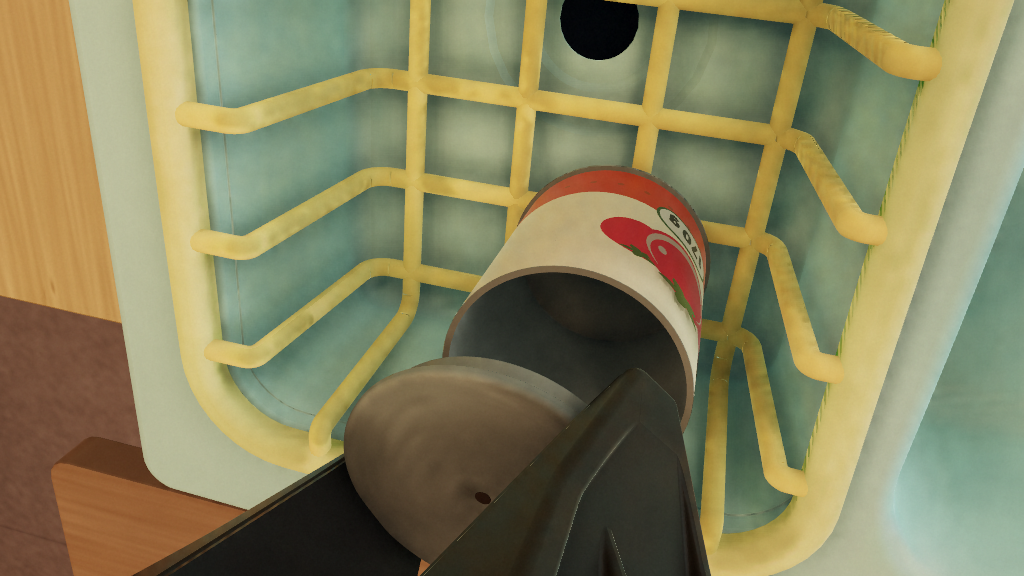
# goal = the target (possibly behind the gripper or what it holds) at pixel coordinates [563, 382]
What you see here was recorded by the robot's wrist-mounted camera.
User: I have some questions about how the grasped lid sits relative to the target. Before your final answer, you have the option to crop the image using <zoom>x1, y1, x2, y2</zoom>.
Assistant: <zoom>260, 36, 800, 576</zoom>
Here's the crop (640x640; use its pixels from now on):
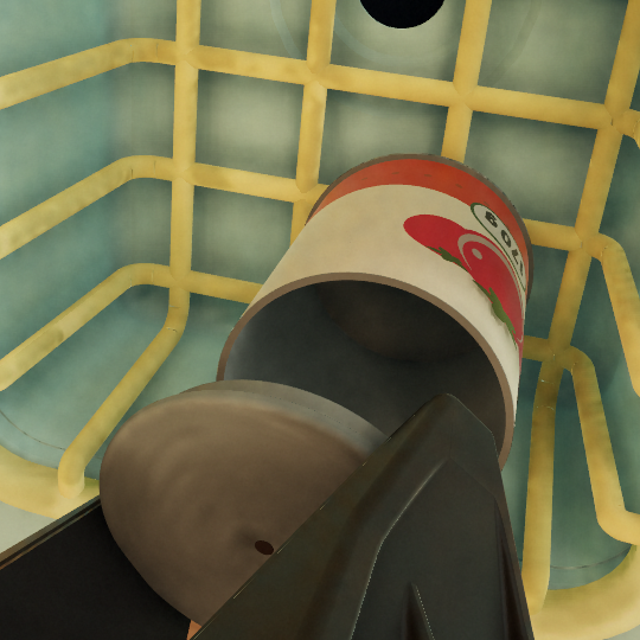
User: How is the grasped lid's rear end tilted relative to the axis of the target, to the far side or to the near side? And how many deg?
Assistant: far side, 9 degrees
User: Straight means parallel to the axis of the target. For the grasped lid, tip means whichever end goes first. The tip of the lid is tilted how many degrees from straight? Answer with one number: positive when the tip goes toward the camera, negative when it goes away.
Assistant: +9°
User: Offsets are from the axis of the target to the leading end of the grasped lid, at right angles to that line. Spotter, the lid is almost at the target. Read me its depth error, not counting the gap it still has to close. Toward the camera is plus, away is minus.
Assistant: -3.7 mm
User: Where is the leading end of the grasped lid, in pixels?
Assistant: (284, 504)
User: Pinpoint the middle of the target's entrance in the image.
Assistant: (359, 410)
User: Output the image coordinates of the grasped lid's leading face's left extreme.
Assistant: (140, 441)
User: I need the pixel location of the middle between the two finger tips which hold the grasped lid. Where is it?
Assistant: (301, 449)
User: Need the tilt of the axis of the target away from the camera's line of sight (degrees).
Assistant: 34 degrees
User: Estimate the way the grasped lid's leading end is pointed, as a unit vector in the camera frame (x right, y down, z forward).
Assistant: [0.31, -0.55, 0.78]
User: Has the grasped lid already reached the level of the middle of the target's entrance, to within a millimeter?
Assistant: no
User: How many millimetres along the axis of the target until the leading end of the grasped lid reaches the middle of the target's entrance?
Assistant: 21.3 mm
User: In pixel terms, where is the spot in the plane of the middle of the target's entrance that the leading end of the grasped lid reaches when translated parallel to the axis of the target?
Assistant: (322, 417)
